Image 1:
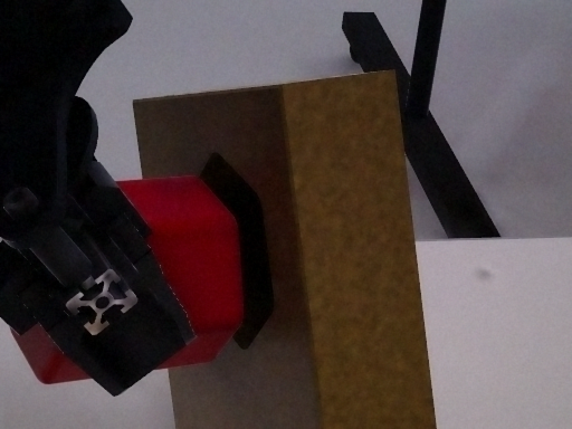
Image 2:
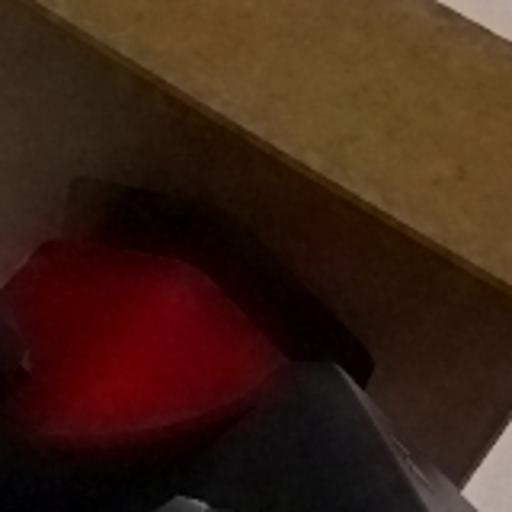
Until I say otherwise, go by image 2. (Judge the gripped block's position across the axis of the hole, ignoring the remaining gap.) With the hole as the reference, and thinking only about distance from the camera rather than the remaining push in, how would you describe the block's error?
Further from the camera than the target
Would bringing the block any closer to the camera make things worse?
No
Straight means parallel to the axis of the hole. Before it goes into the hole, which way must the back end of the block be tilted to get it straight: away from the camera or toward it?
The back end must be tilted 4.6° away from the camera.
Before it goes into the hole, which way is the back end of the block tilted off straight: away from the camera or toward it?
The back end is tilted 4.6° toward the camera.
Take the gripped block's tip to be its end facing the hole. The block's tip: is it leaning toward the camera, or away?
away
